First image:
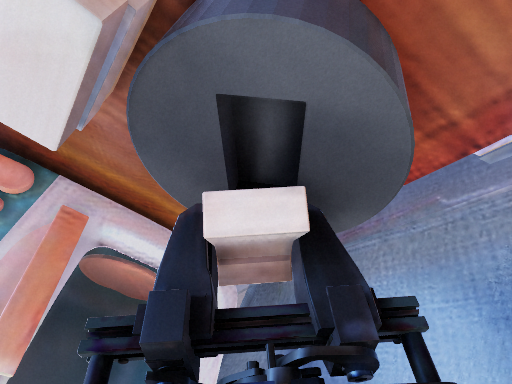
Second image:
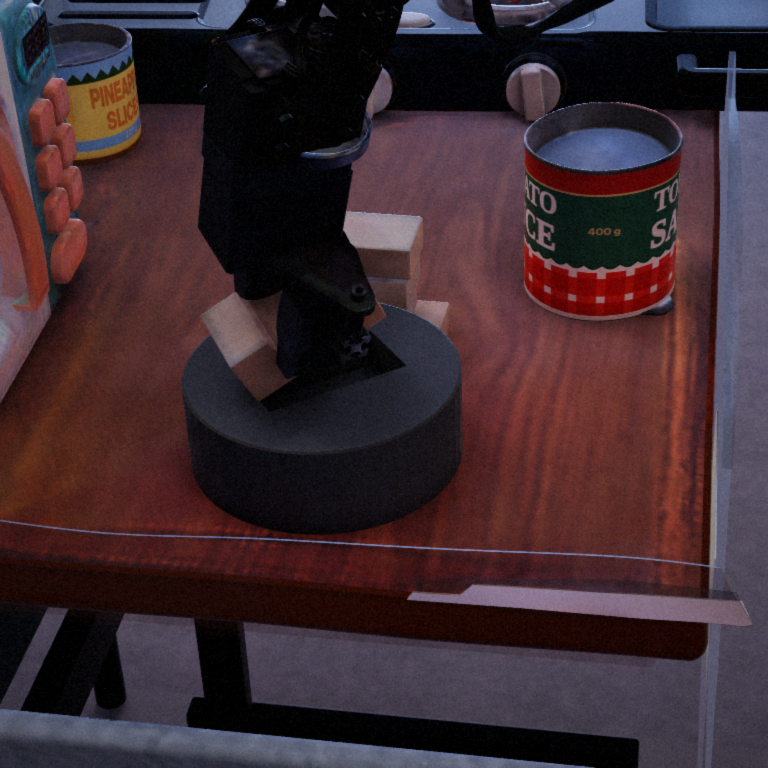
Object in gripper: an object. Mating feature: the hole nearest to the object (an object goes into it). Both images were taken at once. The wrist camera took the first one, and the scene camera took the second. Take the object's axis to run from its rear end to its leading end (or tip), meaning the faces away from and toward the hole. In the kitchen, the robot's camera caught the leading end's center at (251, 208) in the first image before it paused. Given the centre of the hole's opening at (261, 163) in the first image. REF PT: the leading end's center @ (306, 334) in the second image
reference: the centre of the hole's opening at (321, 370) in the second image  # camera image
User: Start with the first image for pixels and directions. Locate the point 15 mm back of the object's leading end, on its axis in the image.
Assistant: (254, 248)

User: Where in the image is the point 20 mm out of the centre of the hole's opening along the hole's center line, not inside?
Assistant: (250, 201)

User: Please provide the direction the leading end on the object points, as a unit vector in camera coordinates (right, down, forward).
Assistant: [-0.07, -0.97, 0.24]

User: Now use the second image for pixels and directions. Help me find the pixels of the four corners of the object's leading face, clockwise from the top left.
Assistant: (227, 350), (353, 267), (387, 317), (258, 402)

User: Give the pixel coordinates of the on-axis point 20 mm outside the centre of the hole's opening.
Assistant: (318, 327)

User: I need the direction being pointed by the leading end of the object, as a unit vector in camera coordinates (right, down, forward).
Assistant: [0.32, 0.47, 0.83]

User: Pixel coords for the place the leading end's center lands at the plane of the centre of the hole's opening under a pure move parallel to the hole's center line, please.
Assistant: (309, 373)

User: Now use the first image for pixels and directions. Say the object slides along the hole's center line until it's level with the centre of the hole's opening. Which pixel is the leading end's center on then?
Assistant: (261, 172)

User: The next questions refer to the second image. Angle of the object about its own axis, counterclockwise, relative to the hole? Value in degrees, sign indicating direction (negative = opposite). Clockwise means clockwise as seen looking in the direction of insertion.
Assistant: -5

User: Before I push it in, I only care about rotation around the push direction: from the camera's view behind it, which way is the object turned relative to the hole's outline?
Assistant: Clockwise

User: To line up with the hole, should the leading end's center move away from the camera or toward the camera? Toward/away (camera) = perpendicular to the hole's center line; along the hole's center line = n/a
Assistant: away

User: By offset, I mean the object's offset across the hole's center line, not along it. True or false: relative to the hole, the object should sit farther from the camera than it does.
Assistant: True

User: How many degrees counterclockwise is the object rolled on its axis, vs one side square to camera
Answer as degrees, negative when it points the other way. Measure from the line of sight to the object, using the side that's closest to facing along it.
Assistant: -3

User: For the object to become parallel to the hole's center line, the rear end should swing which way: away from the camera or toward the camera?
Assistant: away

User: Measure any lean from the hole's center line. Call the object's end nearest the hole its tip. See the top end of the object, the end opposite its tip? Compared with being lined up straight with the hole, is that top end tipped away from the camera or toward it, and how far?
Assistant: Toward the camera, 25 degrees.
